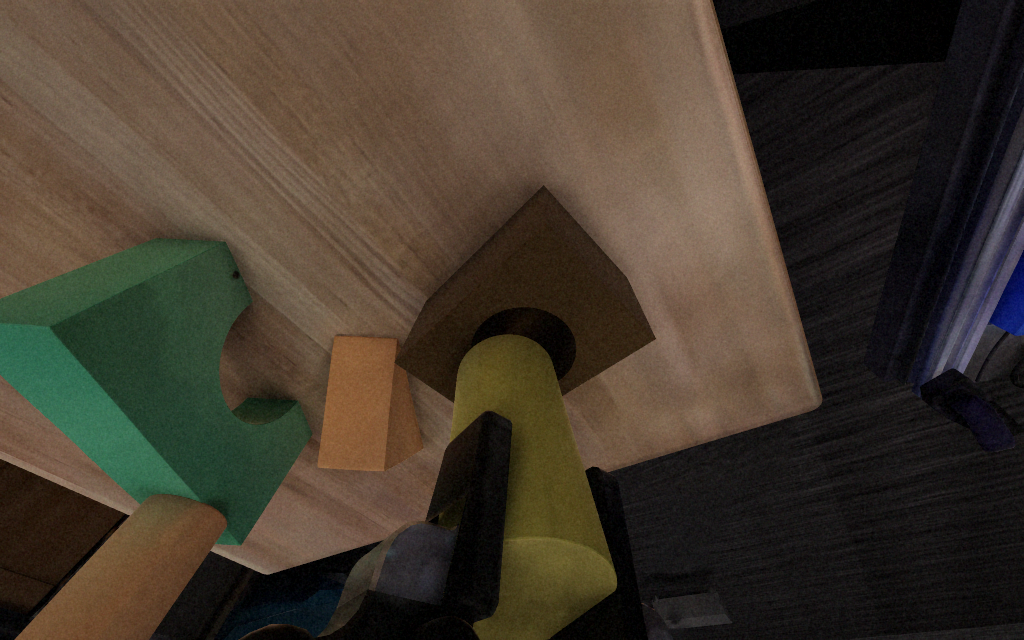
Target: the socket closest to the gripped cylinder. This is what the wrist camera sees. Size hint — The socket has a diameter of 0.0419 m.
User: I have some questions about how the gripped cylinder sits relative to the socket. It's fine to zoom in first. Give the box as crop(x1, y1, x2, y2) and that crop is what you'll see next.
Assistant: crop(260, 100, 800, 640)
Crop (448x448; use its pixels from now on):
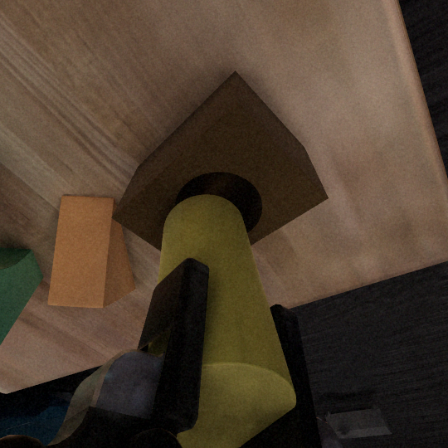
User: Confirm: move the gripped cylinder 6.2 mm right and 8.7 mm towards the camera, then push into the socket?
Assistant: Not yet. Tilt the gripped cylinder's back end 6.5° left and 8.8° away from the camera, pivoting on its leading end. Then make that move, and guide it straight in.
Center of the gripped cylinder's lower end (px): (203, 229)
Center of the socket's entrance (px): (218, 209)
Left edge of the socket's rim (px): (174, 205)
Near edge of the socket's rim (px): (222, 171)
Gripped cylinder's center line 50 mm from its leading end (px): (211, 320)
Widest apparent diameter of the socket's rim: 87 px
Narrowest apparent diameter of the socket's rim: 69 px
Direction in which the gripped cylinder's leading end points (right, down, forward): [-0.06, -0.43, 0.90]
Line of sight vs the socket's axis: 39.5°
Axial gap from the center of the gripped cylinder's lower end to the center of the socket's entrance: 5.3 mm
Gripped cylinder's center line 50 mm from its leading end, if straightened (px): (192, 334)
